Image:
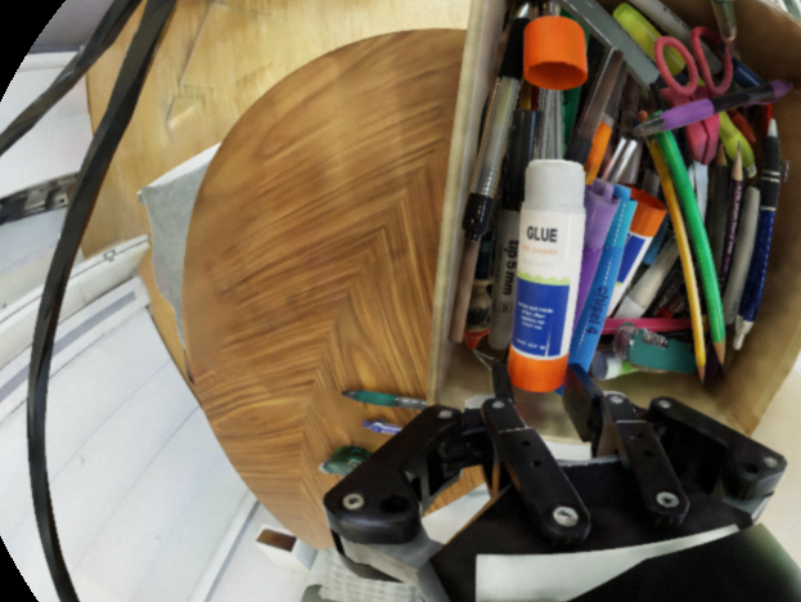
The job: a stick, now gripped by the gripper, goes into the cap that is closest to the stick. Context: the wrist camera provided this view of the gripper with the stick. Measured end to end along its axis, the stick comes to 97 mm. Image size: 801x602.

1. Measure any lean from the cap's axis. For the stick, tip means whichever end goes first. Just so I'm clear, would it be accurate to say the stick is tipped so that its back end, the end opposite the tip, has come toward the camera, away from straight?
No

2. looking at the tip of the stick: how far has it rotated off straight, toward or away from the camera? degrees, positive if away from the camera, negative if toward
-8°

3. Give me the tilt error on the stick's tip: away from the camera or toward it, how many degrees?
Toward the camera, 8°
